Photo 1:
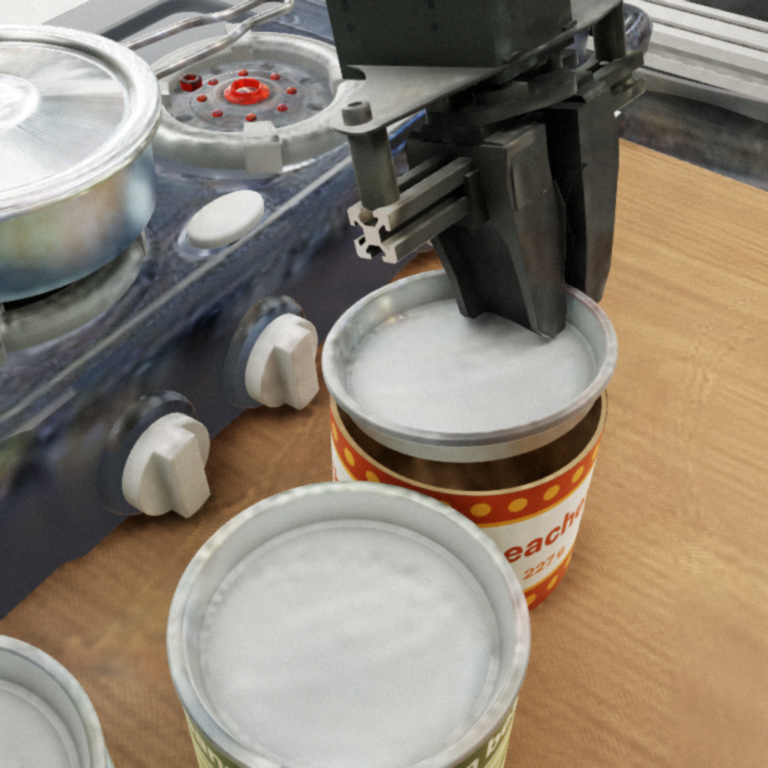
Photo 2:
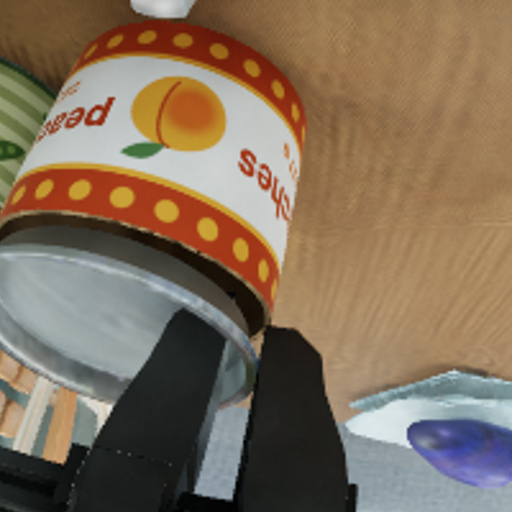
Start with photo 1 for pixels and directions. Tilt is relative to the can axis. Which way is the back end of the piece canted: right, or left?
It's canted left.
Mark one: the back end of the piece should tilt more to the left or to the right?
right
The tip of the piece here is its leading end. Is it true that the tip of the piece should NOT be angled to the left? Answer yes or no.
no
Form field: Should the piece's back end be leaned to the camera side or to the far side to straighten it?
The back end should be leaned 6° to the camera side.
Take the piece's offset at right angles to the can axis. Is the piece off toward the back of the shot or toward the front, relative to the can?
Toward the front
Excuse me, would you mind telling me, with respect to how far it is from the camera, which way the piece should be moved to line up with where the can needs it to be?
Farther from the camera
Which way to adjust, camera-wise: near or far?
Far.
